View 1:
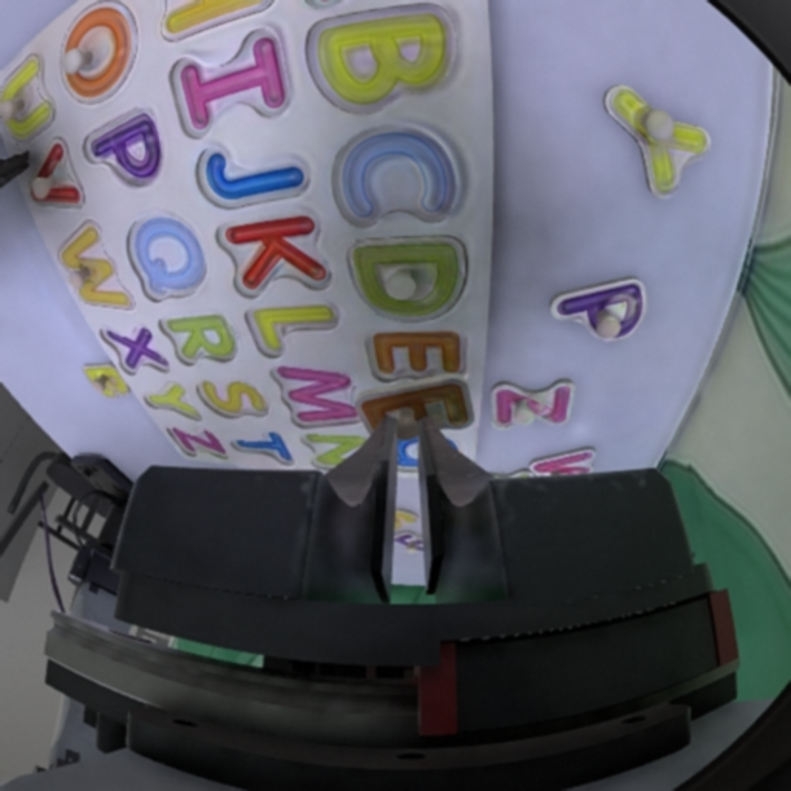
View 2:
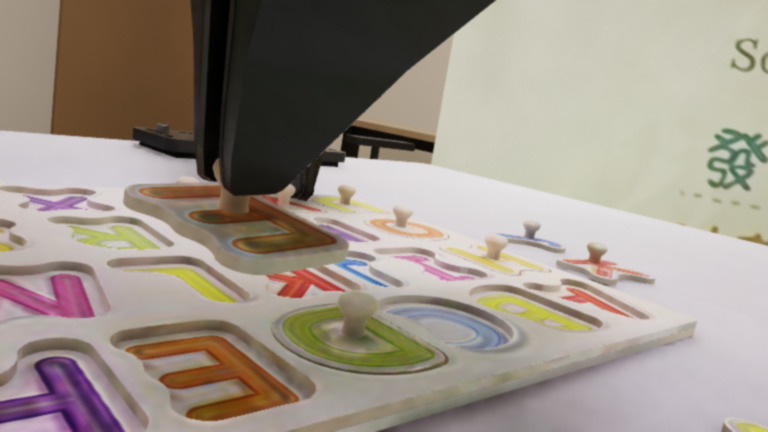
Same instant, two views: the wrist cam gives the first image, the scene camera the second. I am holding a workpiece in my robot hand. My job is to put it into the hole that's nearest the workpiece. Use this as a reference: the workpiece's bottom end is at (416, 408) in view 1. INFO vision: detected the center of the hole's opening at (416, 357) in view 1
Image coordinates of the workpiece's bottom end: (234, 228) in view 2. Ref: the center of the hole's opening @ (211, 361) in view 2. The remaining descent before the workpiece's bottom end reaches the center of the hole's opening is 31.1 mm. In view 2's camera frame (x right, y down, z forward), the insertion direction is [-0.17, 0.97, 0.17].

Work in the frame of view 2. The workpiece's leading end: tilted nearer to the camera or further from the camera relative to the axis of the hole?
Further
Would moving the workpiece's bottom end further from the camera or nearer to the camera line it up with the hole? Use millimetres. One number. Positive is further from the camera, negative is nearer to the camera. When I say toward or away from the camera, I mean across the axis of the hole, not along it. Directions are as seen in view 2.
1.5
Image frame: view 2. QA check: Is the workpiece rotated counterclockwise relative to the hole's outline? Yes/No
Yes
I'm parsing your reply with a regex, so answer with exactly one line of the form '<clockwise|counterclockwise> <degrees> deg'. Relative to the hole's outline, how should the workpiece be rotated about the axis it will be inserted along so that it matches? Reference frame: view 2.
clockwise 9 deg
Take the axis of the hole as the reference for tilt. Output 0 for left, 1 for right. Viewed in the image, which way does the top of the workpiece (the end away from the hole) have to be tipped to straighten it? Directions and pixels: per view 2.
0
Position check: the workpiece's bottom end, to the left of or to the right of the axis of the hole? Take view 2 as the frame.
Right
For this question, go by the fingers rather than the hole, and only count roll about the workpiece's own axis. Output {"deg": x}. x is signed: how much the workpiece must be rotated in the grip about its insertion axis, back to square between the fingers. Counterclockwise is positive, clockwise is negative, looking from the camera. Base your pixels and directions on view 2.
{"deg": -15}
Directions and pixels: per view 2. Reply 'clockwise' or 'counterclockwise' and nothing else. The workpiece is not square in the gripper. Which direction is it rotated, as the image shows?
counterclockwise
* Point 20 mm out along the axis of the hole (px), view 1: (413, 388)
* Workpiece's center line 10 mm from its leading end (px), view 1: (416, 427)
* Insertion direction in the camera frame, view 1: [0.11, -0.73, 0.68]
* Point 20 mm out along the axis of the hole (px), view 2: (222, 275)
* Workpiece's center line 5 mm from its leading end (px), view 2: (238, 206)
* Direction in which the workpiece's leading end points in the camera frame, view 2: [-0.23, 0.94, 0.25]
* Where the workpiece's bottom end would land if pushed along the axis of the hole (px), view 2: (217, 364)
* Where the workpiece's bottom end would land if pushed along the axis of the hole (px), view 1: (421, 357)
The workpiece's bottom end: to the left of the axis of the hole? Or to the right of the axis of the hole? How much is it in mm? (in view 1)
Right, 1.9 mm
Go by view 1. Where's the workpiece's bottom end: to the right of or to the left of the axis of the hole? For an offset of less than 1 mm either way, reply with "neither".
Right
